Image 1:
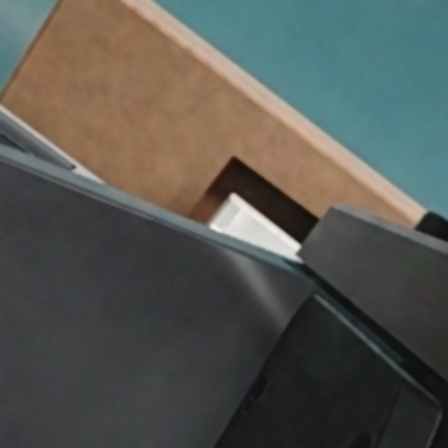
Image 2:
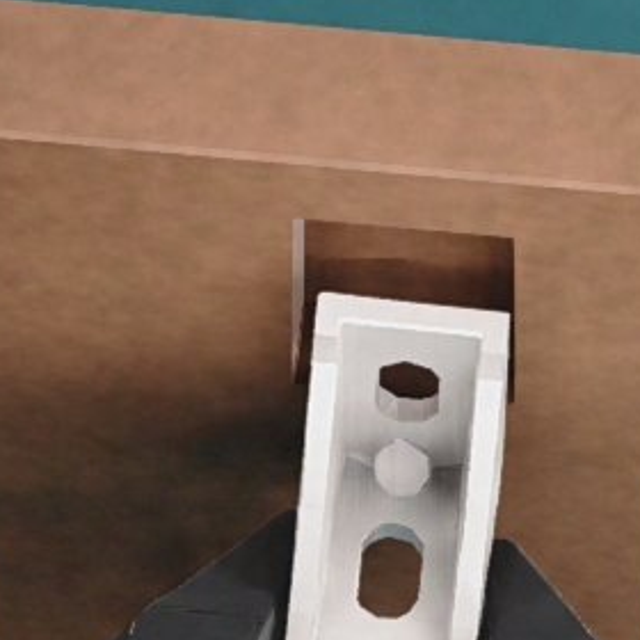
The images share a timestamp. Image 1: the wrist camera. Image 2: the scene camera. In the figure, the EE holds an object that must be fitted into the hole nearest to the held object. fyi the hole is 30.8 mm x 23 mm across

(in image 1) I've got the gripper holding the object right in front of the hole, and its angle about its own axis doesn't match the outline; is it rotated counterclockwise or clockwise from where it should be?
It's rotated 1.5° clockwise from where it should be.
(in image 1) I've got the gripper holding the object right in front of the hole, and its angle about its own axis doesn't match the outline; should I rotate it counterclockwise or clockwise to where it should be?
Rotate it 1.5° counterclockwise.
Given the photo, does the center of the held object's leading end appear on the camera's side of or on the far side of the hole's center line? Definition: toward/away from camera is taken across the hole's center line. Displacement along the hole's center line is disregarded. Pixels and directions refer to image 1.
far side
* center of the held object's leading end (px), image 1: (226, 287)
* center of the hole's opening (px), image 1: (231, 260)
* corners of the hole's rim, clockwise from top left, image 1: (230, 152), (336, 231), (232, 359), (130, 288)
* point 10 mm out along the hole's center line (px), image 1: (227, 279)
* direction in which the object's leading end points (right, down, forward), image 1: [0.03, -0.40, 0.92]
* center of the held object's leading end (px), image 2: (409, 378)
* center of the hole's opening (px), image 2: (403, 313)
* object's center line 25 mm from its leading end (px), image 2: (382, 594)
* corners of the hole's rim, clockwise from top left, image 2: (286, 217), (520, 238), (514, 404), (292, 383)
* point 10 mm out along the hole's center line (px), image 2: (392, 397)
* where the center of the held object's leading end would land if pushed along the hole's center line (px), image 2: (415, 328)
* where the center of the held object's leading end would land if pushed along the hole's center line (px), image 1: (228, 275)
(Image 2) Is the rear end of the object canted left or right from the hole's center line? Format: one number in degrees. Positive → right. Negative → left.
0.0
